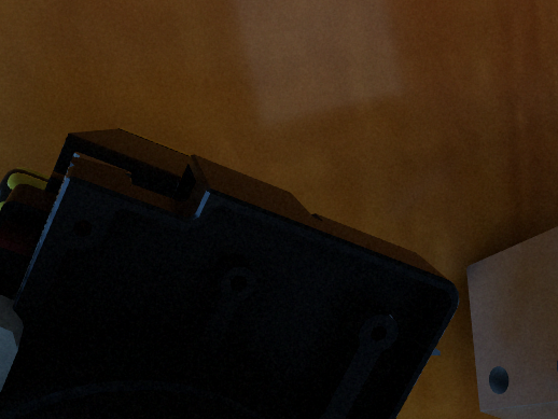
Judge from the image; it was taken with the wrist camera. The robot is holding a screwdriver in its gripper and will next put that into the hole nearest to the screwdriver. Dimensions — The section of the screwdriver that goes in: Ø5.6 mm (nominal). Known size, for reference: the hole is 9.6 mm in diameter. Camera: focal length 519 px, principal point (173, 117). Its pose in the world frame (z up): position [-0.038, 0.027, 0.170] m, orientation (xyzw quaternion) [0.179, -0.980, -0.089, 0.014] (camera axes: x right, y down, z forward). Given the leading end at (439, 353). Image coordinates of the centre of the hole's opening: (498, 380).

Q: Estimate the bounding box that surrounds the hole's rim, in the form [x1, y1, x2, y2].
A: [488, 366, 508, 394]

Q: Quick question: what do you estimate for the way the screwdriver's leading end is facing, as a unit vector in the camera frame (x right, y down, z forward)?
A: [0.92, 0.37, 0.16]

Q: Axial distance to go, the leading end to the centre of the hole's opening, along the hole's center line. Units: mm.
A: 25.6 mm

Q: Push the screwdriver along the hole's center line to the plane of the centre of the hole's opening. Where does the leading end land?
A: (502, 376)

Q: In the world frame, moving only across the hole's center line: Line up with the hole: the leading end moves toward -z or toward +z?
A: -z

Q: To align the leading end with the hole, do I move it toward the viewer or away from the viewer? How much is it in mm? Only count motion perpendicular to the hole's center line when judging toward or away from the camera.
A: Away, 1.7 mm

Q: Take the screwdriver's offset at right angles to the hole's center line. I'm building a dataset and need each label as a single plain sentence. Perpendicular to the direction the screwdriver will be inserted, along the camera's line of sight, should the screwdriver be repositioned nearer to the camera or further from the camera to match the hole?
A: It should be repositioned further from the camera.

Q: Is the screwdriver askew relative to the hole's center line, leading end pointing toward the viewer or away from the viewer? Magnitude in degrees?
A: Away, 6°

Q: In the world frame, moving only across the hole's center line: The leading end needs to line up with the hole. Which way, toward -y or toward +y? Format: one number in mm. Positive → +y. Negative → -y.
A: 2.3

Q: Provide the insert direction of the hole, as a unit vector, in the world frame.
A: [-1.00, 0.00, 0.00]

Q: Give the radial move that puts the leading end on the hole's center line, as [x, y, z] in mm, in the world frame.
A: [0.0, 2.3, -0.8]

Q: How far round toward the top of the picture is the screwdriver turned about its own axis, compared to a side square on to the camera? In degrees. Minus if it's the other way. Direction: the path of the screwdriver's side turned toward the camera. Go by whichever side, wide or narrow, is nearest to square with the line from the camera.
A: 22

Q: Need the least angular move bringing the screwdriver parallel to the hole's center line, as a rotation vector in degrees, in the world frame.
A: [0, 5, 3]
